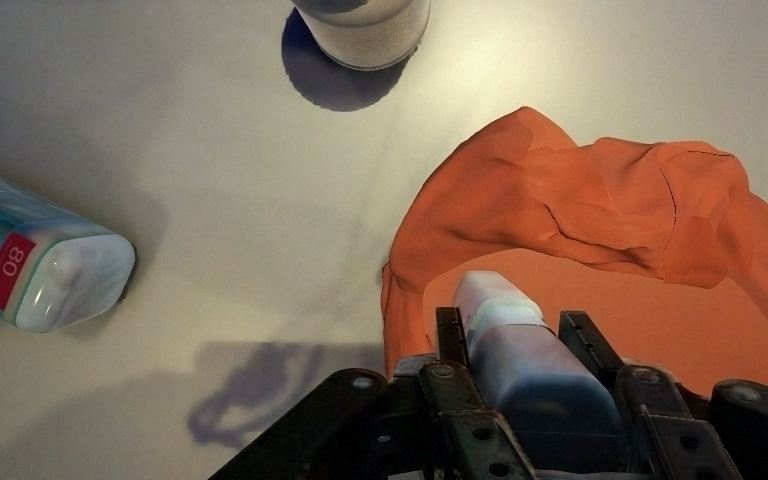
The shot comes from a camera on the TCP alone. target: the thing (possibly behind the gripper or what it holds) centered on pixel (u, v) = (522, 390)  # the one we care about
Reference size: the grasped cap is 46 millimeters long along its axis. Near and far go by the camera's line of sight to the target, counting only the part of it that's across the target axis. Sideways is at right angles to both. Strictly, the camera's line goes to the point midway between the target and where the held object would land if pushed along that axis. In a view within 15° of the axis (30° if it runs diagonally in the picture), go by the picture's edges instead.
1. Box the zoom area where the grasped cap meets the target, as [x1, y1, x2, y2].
[390, 220, 650, 480]
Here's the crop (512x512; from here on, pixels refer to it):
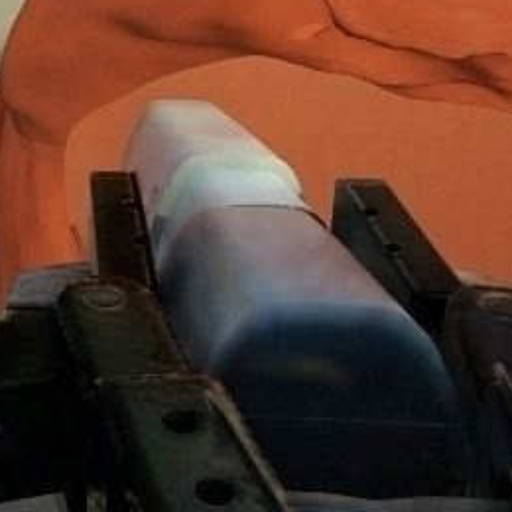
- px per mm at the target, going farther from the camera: 6.6
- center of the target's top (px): (260, 335)
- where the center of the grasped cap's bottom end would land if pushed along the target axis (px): (238, 344)
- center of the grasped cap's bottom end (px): (245, 359)
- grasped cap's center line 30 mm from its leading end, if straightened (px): (291, 455)
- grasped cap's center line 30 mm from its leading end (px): (293, 455)
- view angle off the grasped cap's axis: 23 degrees
